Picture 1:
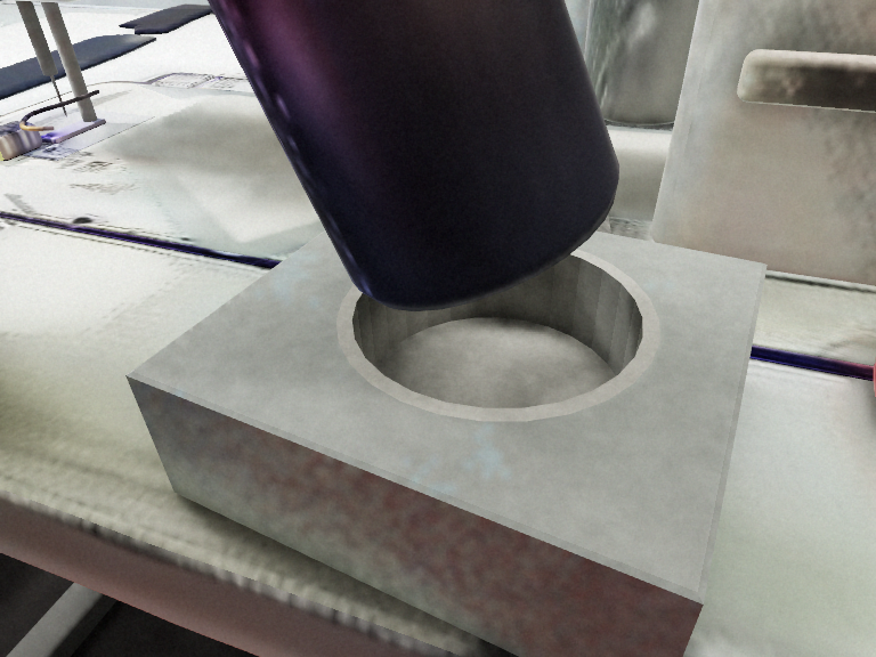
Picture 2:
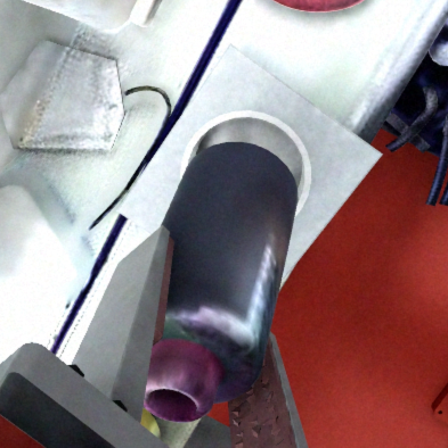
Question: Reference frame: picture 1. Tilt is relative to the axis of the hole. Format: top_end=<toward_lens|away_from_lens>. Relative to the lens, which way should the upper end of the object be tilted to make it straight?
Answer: top_end=toward_lens

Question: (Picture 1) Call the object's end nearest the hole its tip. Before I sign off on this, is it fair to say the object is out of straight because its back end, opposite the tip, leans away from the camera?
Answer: Yes

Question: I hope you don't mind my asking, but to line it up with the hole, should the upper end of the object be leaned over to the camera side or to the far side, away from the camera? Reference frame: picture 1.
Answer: Camera side

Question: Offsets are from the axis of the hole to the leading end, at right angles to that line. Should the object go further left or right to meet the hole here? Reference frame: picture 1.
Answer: right

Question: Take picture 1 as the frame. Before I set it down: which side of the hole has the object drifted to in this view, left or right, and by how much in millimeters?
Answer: Left, 2 millimeters

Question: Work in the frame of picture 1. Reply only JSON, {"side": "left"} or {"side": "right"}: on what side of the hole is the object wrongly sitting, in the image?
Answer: {"side": "left"}

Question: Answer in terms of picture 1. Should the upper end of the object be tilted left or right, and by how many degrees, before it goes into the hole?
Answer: Right, 22 degrees
